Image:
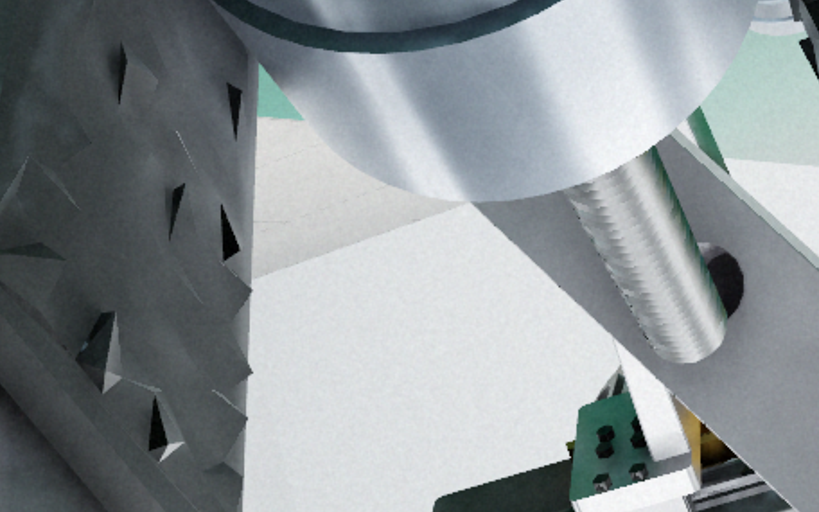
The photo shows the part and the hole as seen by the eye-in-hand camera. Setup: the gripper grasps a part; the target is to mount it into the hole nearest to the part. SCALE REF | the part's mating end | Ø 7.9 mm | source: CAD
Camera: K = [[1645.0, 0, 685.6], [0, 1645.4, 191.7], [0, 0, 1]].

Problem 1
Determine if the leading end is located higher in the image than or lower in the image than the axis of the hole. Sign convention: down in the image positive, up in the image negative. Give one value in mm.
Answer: 3.9
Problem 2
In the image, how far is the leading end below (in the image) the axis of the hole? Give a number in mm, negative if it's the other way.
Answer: 3.9
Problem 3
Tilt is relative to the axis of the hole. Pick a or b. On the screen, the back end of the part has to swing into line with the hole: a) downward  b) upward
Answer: a
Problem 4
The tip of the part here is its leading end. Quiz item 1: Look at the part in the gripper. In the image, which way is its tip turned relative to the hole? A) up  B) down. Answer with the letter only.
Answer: B
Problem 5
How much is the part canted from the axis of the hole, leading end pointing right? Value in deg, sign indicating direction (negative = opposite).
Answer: 2
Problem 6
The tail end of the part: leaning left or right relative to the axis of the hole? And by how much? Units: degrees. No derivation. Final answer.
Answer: left, 2°
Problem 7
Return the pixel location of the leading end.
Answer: (685, 323)
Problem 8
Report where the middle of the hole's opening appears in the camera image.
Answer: (702, 285)
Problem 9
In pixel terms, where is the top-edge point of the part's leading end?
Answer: (689, 284)
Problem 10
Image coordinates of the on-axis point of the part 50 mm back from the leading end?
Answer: (551, 50)
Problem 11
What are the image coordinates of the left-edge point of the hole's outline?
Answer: (660, 285)
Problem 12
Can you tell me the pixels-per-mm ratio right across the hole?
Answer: 9.7
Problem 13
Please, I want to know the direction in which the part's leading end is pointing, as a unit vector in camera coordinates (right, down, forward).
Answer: [0.18, 0.44, 0.88]
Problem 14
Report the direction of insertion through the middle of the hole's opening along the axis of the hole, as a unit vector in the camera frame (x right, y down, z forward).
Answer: [0.16, 0.07, 0.98]
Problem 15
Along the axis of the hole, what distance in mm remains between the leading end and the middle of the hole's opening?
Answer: Unclear when looking along the axis: about 0 to 15 mm. A look from the side would settle it.
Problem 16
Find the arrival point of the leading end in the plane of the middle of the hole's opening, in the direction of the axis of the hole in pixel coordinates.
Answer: (704, 323)
